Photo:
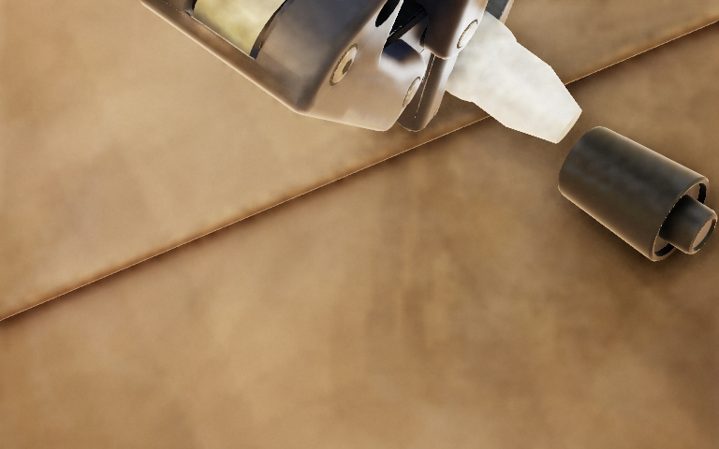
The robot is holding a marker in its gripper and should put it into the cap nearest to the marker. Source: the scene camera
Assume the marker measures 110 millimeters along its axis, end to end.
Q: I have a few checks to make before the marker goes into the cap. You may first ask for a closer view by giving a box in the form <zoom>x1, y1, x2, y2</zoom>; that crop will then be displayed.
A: <zoom>400, 10, 650, 260</zoom>
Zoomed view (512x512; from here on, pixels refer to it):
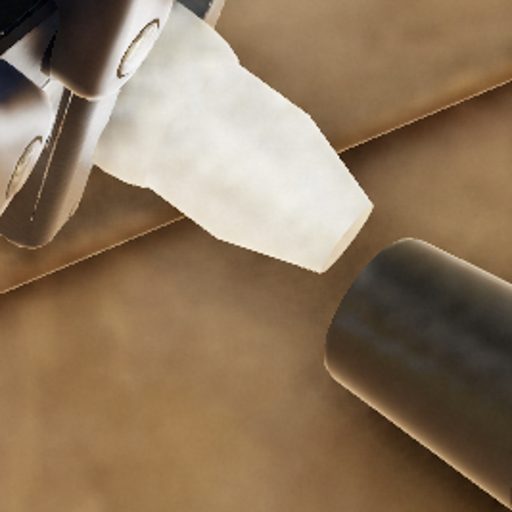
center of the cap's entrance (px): (375, 308)
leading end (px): (346, 239)
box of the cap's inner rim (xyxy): [326, 240, 424, 374]
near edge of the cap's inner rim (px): (349, 293)
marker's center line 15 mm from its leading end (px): (221, 146)
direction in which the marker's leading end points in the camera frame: [0.77, 0.61, -0.21]
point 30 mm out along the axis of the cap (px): (139, 163)
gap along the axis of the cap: 5.1 mm
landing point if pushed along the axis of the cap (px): (389, 264)
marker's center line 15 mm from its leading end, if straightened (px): (225, 166)

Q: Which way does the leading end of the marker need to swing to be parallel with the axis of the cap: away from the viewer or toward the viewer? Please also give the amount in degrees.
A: 17° toward

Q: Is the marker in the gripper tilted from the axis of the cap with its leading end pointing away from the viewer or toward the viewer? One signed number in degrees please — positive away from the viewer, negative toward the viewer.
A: +17

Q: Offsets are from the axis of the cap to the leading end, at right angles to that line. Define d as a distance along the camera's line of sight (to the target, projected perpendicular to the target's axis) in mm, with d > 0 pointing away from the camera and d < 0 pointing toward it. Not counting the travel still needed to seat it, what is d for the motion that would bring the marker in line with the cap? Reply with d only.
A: 2.9

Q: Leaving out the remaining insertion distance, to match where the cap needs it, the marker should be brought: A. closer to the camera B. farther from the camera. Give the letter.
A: B
